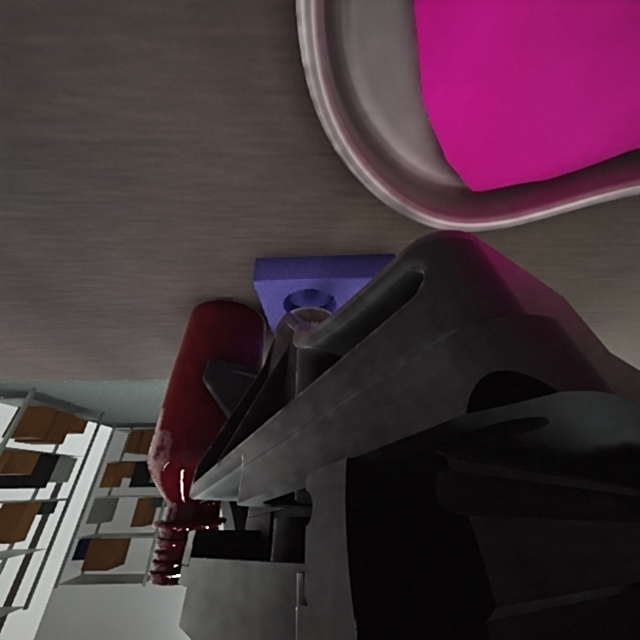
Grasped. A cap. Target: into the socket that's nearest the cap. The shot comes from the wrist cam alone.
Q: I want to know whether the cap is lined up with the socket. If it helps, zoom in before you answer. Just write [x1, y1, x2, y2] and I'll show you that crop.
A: [240, 260, 360, 380]
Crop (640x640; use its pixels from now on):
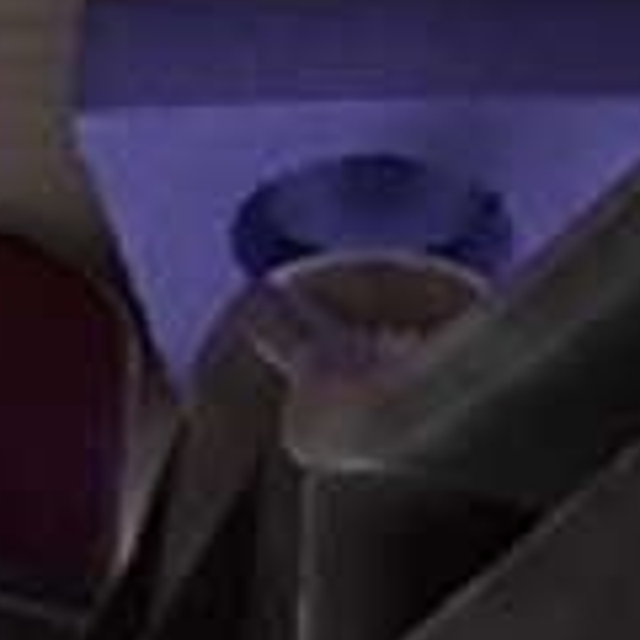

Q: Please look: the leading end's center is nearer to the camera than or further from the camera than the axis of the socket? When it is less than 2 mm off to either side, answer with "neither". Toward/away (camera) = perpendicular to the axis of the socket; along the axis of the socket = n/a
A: neither

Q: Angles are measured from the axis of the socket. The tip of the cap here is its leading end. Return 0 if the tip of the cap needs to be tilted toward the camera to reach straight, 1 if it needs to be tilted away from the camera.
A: 0

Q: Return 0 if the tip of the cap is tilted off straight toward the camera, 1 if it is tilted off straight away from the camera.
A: 1

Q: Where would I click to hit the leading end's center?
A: (372, 345)

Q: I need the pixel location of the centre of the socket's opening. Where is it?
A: (373, 244)

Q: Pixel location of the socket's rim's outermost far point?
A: (372, 319)

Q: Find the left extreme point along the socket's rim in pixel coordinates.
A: (229, 243)

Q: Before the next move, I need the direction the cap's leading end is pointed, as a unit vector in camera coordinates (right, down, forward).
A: [-0.04, -0.77, 0.64]

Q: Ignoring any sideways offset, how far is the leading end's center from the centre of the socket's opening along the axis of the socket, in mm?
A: 13.1 mm

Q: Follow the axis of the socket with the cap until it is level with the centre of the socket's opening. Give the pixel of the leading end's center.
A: (373, 241)

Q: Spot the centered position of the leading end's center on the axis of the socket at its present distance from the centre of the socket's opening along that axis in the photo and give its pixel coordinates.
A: (372, 348)

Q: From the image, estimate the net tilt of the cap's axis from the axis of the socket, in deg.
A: 8.3°
